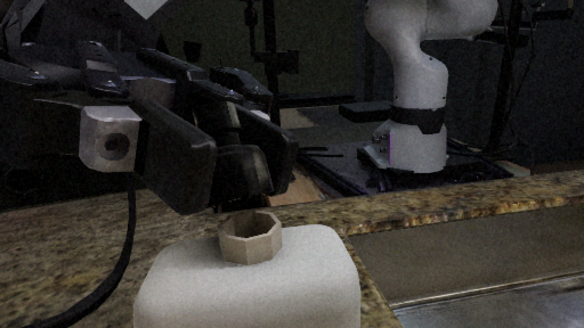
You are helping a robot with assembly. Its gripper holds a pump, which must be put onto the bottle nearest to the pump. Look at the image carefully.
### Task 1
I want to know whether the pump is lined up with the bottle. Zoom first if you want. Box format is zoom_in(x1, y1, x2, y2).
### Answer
zoom_in(140, 80, 340, 280)
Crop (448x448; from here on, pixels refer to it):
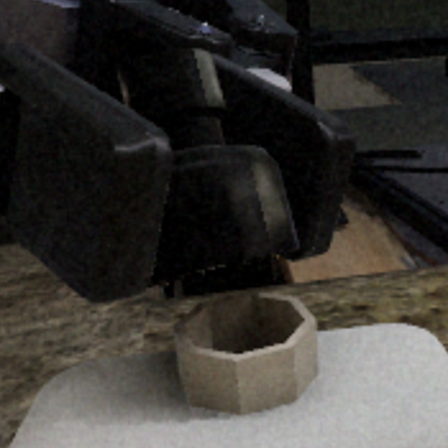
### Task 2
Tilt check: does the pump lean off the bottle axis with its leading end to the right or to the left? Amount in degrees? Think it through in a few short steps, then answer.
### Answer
Leading end at [218, 272]
30 mm back along its center line: [166, 66]
If it were straight, that would be at [196, 57]
The difference has a component of 33.7 px to the left
At about 7.63 px/mm, that's 33.7 / 7.63 = 4.4 mm
Its top leans asin(4.4 / 30) = 8° that way, so its leading end points to the right
Final answer: Right, 8 degrees
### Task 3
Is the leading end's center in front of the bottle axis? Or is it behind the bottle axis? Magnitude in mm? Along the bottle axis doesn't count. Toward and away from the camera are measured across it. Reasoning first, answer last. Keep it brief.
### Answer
Leading end at [218, 272], bottle at [244, 322]
Gap along the axis ≈ 7.0 mm
Pushed straight on, it lands at [223, 317]
Its miss has a component of 7.6 px away from the viewer
Scale that way ≈ 3.35 px/mm
Offset = 7.6 / 3.35 = 2.3 mm
Final answer: Behind, 2.3 mm
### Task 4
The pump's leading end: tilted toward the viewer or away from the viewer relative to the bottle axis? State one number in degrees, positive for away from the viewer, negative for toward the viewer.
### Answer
-23
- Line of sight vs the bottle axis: 62 degrees
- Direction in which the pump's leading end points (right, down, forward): [0.25, 0.97, -0.04]
